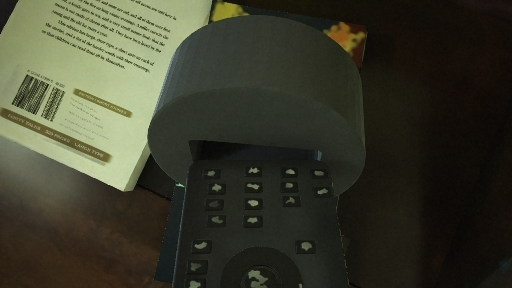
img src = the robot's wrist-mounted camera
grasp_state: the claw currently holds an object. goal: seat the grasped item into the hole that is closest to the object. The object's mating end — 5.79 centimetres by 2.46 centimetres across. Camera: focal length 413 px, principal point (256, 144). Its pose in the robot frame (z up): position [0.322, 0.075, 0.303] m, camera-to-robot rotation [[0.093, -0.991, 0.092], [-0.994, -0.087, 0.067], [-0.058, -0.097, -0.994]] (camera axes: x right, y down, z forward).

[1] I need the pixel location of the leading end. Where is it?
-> (258, 175)

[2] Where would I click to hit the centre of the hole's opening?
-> (254, 160)

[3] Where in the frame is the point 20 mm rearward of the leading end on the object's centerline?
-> (259, 214)

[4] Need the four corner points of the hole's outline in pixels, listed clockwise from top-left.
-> (187, 138), (322, 150), (315, 180), (194, 169)

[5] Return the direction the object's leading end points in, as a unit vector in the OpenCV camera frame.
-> [-0.01, -0.73, 0.68]

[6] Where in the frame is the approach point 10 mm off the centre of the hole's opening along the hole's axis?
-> (251, 179)

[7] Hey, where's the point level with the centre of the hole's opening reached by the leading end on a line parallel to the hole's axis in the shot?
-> (261, 155)

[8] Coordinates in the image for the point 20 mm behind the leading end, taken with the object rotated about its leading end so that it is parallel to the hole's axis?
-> (253, 217)

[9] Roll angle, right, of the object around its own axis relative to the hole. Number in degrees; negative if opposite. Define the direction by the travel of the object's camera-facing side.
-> 0

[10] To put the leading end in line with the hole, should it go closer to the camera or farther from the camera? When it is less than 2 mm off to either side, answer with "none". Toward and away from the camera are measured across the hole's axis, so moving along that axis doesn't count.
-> farther

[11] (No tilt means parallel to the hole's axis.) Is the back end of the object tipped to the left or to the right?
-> right

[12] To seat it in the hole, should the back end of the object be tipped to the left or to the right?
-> left

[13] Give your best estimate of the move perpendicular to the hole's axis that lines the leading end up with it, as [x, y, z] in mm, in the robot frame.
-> [-2.5, 3.1, -4.4]

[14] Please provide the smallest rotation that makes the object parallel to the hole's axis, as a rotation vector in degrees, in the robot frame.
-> [-3, -7, -6]

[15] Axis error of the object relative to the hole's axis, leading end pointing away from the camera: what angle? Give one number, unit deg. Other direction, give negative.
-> +8

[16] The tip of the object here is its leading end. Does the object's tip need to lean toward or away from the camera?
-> It needs to lean toward the camera.

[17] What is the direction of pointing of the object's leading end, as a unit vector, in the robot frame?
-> [0.79, 0.12, -0.60]

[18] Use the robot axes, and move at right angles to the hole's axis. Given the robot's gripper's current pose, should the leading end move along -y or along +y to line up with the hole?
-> +y
